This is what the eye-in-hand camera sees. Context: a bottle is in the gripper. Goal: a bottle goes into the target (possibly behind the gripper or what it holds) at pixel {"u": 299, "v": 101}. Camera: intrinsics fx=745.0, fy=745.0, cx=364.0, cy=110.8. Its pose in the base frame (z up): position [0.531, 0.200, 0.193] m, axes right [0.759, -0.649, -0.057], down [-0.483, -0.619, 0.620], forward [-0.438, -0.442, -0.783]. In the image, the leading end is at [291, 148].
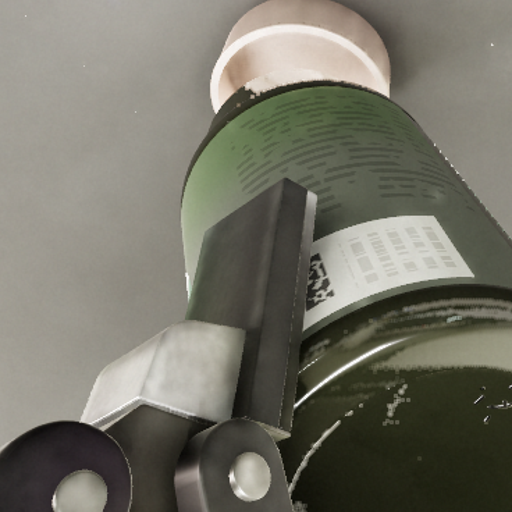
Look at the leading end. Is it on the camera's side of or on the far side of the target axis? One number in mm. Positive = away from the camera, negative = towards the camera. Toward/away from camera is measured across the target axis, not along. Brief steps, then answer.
Leading end at [291, 148], target at [299, 101]
Gap along the axis ≈ 18.7 mm
Pushed straight in, it lands at [300, 107]
Its miss has a component of 5.4 px away from the camera
Scale that way ≈ 2.61 px/mm
Offset = 5.4 / 2.61 = 2.1 mm
Final answer: 2.1
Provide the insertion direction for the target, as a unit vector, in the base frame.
[0.00, 0.00, -1.00]
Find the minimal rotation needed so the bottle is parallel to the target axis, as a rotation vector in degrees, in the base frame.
[-2, -23, 0]
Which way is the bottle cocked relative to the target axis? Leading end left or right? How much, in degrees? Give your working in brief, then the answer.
Leading end at [291, 148]
50 mm back along its center line: [332, 248]
If it were straight, that would be at [262, 293]
The difference has a component of 59.2 px right
At about 4.46 px/mm, that's 59.2 / 4.46 = 13.3 mm
Its tail end leans asin(13.3 / 50) = 15° that way, so its leading end points left
Final answer: 15 degrees left
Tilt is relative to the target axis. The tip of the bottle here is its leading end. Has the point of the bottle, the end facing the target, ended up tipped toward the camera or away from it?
Away from it
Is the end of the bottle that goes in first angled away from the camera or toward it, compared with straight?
away
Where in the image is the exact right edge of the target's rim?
[380, 118]
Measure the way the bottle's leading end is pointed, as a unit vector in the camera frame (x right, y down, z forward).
[-0.27, -0.40, 0.88]
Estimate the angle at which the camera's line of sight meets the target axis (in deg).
38
